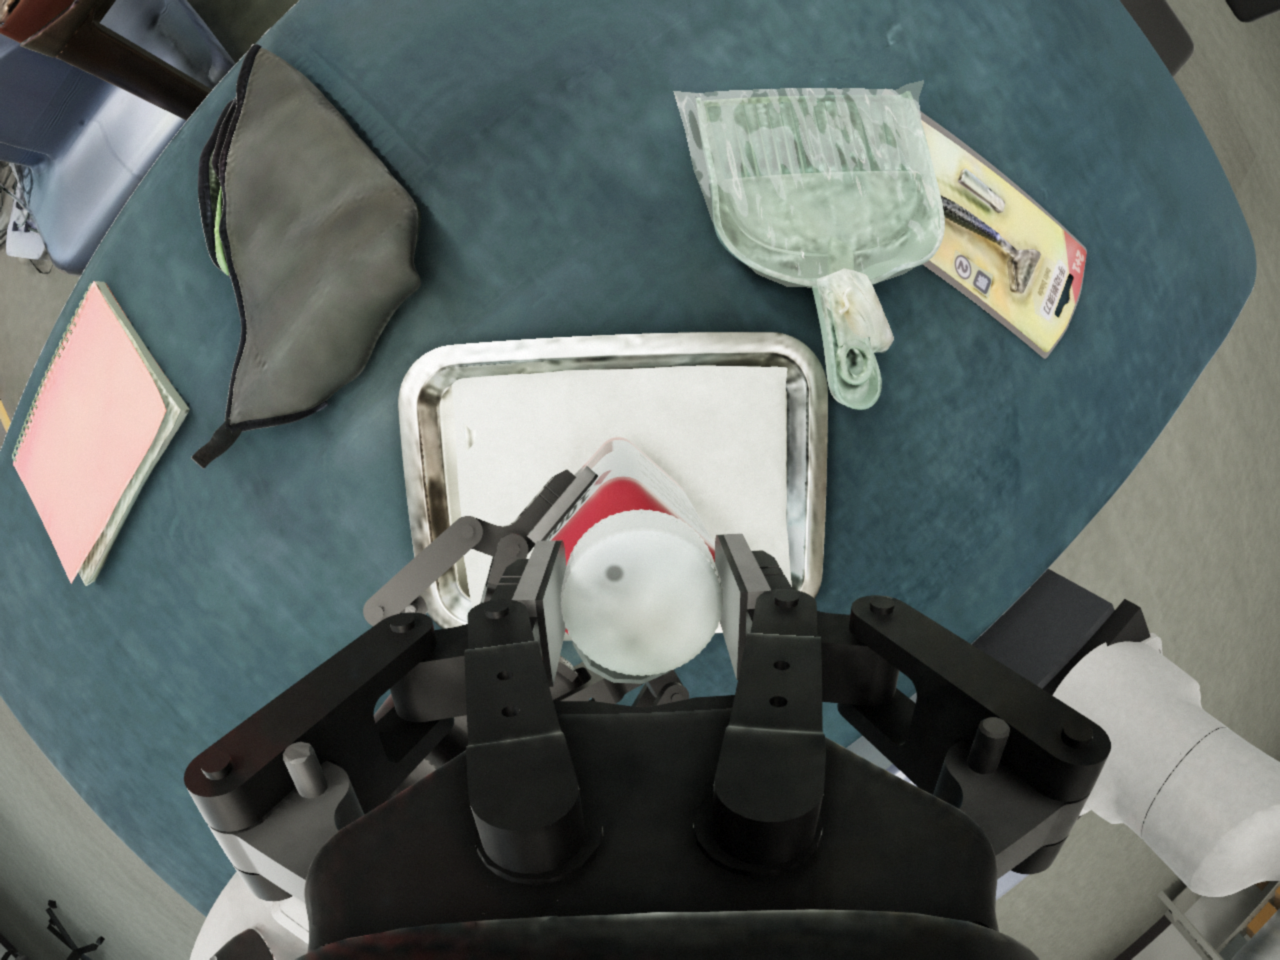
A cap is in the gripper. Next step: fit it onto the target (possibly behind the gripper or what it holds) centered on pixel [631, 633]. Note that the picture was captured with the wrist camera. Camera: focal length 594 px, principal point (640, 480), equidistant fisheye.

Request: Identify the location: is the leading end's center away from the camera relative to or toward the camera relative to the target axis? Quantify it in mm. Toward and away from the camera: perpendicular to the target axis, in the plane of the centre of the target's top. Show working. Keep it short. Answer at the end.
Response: Leading end at (640, 580), target at (631, 633)
Gap along the axis ≈ 5.5 mm
Pushed straight on, it lands at (639, 573)
Its miss has a component of 58.4 px toward the camera
Scale that way ≈ 3.19 px/mm
Offset = 58.4 / 3.19 = 18.3 mm
Final answer: Toward, 18.3 mm
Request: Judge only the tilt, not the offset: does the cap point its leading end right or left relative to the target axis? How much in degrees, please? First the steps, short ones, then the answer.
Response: Leading end at (640, 580)
10 mm back along its center line: (641, 595)
If it were straight, that would be at (642, 594)
The difference has a component of 0.6 px left
At about 3.9 px/mm, that's 0.6 / 3.9 = 0.2 mm
Its tail end leans asin(0.2 / 10) = 1° that way, so its leading end points right
Final answer: Right, 1°
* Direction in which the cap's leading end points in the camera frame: [-0.03, -0.21, 0.98]
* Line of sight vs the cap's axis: 22°
